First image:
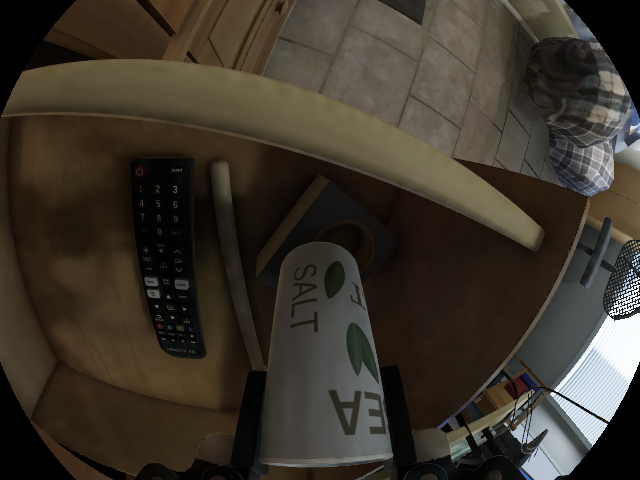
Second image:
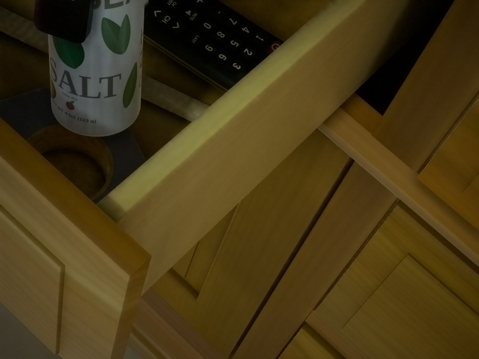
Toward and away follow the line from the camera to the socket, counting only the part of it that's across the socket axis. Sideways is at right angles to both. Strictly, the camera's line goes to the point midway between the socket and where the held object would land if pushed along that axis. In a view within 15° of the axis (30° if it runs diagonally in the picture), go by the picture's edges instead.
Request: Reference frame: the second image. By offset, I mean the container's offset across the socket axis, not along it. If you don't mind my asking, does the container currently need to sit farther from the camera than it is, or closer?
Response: closer

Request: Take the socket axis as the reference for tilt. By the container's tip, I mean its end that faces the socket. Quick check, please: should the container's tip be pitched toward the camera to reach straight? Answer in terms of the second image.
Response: No

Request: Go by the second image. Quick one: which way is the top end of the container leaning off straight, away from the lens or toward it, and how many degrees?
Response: Away from the lens, 14°

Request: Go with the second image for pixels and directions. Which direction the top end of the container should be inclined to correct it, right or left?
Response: It should be inclined to the right.

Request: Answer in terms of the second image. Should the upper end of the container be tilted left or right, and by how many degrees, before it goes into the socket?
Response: Right, 5 degrees

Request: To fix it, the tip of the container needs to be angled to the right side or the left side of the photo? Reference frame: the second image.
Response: It needs to be angled to the left side.

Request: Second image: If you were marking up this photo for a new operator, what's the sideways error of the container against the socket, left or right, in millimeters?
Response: Right, 11.5 mm

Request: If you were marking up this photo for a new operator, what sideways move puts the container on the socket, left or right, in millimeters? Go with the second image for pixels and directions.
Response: Left, 11.5 mm
